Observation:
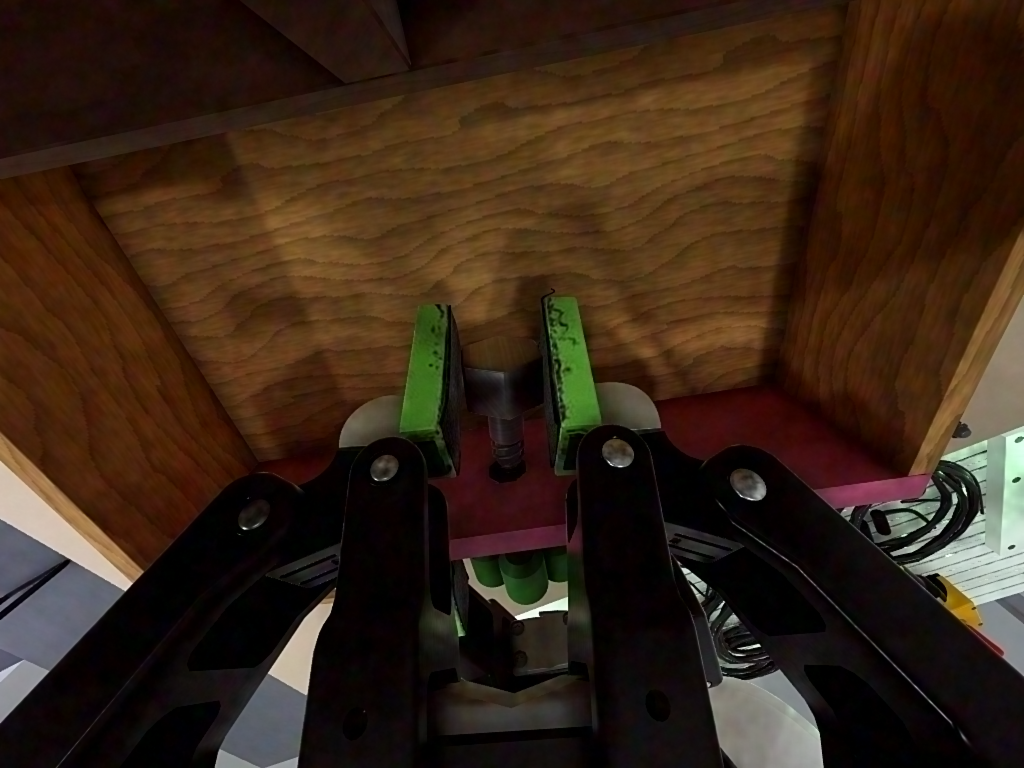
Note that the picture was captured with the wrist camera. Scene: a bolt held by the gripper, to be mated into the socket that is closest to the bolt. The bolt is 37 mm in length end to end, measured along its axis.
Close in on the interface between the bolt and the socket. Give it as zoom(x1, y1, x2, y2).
zoom(420, 370, 580, 530)
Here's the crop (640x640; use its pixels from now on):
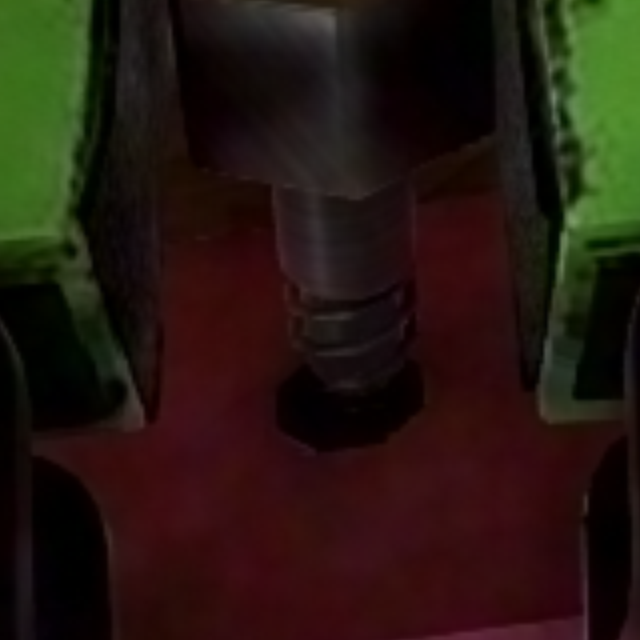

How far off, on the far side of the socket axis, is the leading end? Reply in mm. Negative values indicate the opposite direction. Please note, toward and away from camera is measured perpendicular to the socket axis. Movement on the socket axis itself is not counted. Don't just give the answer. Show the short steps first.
Leading end at (357, 375), socket at (348, 388)
Gap along the axis ≈ 2.4 mm
Pushed straight in, it lands at (362, 399)
Its miss has a component of 14.1 px nearer to the camera
Scale that way ≈ 8.75 px/mm
Offset = 14.1 / 8.75 = 1.6 mm
Final answer: -1.6

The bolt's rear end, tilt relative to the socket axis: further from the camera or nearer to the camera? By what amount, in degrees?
Nearer, 2 deg

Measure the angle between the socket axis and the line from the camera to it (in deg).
50 deg

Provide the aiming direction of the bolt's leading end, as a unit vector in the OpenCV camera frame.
[0.06, 0.87, 0.48]

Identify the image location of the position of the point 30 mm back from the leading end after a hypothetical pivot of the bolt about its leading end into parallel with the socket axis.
(279, 23)

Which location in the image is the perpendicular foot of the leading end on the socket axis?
(342, 364)
